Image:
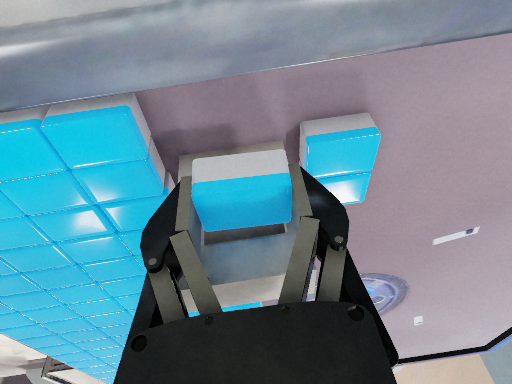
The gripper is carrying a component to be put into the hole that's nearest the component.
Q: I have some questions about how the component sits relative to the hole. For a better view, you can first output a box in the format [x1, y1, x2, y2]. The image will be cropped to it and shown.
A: [150, 90, 350, 290]
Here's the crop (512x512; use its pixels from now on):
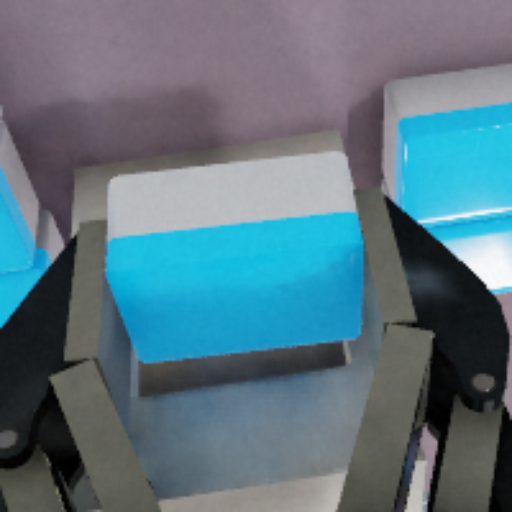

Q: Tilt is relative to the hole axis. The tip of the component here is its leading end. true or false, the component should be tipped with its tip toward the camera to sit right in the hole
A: true

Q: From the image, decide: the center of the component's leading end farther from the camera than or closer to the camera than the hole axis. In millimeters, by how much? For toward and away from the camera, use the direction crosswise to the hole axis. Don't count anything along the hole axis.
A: 1.1 mm farther

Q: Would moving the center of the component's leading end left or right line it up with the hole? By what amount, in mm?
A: 4.0 mm left

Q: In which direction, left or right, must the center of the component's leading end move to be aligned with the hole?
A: left

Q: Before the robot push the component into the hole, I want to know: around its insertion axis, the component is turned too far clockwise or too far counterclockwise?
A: Too far clockwise

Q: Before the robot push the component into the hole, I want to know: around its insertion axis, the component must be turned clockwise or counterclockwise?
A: Counterclockwise
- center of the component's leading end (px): (246, 305)
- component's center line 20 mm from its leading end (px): (238, 255)
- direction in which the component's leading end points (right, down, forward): [0.07, 0.60, 0.80]
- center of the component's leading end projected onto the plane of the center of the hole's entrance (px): (250, 326)
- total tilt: 4.5 degrees
